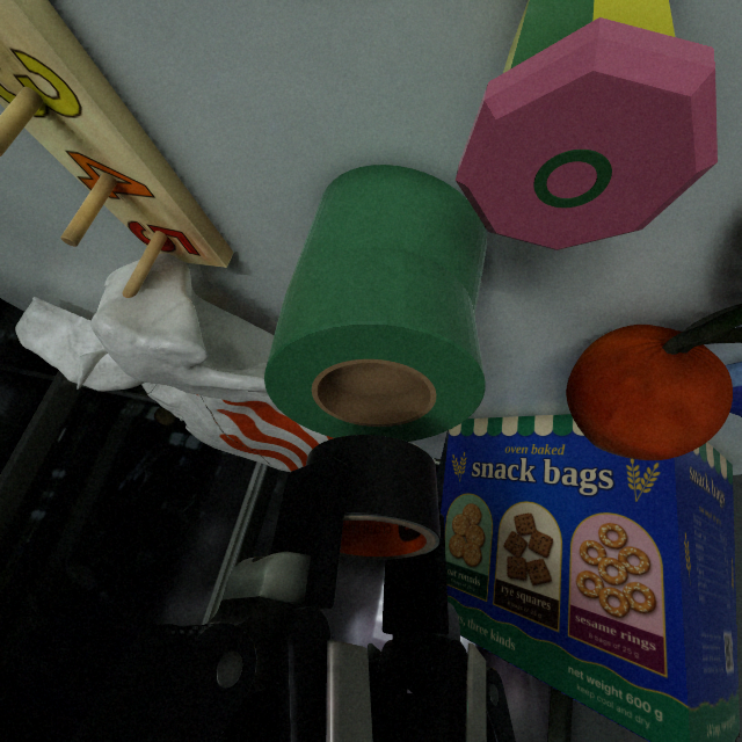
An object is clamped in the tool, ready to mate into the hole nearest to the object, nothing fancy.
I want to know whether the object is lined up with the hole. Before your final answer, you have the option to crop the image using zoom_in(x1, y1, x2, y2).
zoom_in(200, 270, 550, 620)
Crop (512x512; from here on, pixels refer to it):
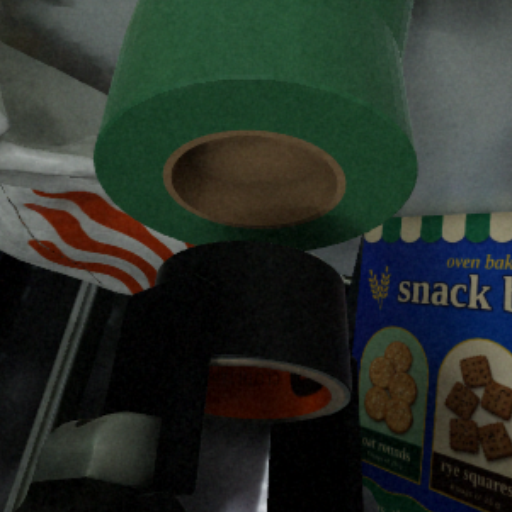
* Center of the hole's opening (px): (254, 185)
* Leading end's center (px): (250, 287)
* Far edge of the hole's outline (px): (252, 225)
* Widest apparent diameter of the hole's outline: 167 px
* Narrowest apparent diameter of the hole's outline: 89 px
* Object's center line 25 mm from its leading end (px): (245, 393)
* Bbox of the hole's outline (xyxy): [171, 135, 337, 225]
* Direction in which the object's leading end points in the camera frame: [0.05, -0.76, 0.65]
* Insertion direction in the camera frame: [0.04, -0.81, 0.59]
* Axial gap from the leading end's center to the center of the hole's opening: 32 mm
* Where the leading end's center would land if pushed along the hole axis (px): (255, 180)
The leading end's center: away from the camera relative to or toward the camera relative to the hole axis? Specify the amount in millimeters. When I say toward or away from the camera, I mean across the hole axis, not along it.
Toward, 3 mm
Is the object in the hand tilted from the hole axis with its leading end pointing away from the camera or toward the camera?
Away
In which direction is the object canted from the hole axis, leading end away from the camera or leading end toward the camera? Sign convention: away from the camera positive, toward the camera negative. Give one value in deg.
4.2
